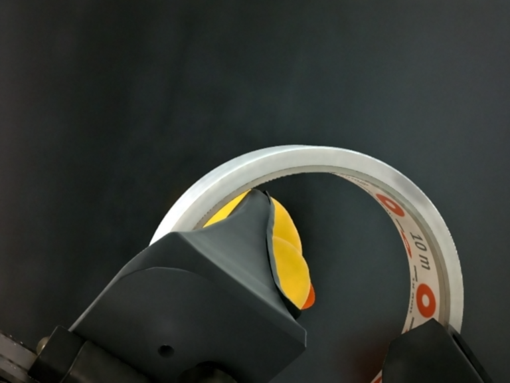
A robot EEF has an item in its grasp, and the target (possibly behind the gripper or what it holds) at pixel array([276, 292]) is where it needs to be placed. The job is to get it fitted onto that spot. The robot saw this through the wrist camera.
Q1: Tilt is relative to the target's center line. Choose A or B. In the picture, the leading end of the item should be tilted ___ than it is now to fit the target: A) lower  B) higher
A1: B
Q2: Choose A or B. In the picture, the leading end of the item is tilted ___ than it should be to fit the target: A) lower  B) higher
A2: A
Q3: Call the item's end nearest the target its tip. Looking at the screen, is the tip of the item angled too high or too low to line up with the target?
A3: Too low
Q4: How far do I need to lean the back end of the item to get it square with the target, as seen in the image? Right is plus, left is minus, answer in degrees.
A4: -3.2°
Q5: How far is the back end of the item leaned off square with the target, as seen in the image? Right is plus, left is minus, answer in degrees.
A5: 3.2°
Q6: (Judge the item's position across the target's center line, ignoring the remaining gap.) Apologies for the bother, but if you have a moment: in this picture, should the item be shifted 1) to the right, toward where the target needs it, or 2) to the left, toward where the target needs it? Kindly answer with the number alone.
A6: 2
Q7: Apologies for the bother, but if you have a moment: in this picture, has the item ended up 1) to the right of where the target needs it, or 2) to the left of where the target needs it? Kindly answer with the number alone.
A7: 1
